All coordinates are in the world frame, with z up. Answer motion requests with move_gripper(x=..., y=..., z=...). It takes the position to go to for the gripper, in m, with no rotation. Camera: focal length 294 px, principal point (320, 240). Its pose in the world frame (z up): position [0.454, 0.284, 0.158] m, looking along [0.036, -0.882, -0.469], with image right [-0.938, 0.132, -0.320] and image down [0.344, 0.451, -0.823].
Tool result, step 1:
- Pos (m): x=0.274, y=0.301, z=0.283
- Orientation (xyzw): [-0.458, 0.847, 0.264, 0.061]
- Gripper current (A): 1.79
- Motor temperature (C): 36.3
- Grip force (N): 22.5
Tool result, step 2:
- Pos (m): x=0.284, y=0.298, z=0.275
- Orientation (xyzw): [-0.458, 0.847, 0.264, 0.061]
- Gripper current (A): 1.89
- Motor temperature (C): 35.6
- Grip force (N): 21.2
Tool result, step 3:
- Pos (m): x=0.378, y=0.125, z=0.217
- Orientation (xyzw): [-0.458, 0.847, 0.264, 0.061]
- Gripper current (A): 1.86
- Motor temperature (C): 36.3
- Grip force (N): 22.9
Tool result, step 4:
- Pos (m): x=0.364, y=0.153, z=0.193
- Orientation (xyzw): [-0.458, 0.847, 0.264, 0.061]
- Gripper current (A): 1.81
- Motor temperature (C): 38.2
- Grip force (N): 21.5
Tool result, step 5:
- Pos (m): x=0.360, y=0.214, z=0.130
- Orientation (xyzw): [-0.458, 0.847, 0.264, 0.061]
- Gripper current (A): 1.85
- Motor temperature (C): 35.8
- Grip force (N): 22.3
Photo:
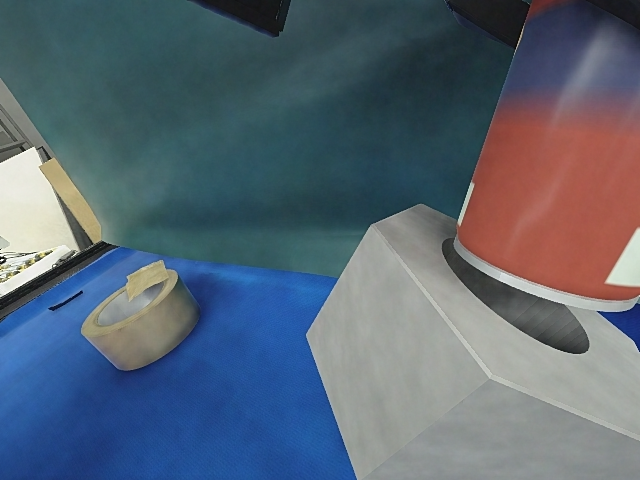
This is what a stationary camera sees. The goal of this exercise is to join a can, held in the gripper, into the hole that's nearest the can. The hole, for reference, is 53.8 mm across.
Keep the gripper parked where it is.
move_gripper(x=0.360, y=0.214, z=0.130)

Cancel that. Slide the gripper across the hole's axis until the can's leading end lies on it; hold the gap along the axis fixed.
move_gripper(x=0.360, y=0.214, z=0.130)

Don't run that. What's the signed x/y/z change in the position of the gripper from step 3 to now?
x=-0.018, y=0.089, z=-0.087
